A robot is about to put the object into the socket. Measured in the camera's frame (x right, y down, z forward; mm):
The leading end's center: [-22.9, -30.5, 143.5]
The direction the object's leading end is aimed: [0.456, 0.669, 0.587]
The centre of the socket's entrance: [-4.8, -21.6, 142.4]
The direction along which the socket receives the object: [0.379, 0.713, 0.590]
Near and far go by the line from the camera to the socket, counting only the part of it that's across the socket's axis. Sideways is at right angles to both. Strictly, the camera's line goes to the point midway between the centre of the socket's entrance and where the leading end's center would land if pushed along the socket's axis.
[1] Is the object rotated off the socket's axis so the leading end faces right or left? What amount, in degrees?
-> 5° right

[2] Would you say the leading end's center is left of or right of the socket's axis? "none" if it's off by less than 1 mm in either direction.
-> Left

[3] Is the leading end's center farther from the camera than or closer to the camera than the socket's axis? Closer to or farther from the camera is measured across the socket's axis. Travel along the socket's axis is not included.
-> Farther
